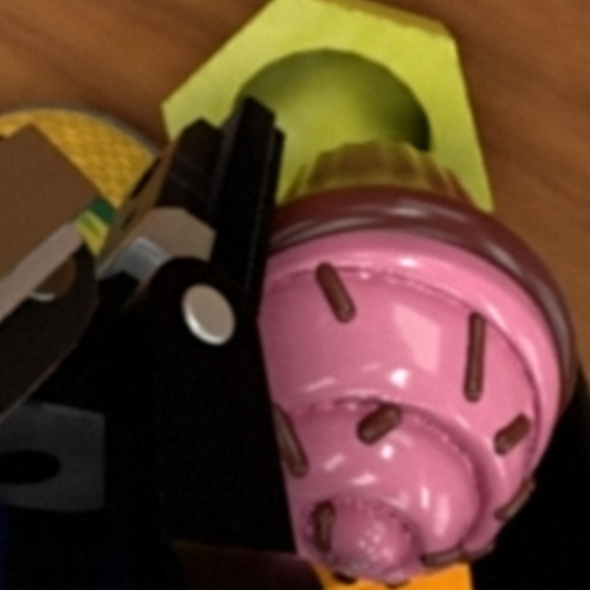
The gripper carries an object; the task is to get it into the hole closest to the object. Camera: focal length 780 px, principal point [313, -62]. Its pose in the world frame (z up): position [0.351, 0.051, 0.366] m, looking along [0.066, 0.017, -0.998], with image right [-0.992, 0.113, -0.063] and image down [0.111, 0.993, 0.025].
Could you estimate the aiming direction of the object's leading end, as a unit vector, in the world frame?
[-0.03, -0.31, -0.95]
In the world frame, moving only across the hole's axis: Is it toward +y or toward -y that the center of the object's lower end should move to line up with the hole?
-y
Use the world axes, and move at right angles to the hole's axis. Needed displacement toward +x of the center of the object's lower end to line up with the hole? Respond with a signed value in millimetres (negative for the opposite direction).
8.0
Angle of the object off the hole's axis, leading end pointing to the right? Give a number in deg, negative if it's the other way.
-1
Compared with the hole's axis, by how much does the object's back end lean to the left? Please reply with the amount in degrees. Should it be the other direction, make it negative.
-1
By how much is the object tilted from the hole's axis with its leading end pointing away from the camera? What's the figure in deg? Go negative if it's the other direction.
-18
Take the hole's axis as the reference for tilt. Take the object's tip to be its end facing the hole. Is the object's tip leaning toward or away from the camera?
It's leaning toward the camera.
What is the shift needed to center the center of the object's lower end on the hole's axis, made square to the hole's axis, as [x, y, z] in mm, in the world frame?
[8.0, -7.5, 0.0]
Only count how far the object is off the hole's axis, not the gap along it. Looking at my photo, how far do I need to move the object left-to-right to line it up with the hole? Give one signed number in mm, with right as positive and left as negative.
-9.1 mm
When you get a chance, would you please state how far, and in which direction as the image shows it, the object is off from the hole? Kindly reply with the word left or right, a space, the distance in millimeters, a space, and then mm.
right 9.1 mm
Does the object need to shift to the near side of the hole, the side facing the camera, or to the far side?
near
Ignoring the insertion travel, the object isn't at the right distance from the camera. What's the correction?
Bring it closer to the camera.
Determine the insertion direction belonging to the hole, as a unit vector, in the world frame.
[0.00, 0.00, -1.00]
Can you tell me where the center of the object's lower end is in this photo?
[374, 222]
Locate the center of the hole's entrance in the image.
[325, 158]
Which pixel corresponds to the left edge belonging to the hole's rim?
[214, 150]
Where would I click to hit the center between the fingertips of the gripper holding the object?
[370, 246]
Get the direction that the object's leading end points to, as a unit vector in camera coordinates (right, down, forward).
[0.06, -0.33, 0.94]
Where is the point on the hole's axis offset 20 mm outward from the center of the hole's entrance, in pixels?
[319, 197]
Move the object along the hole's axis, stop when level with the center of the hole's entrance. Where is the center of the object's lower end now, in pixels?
[373, 195]
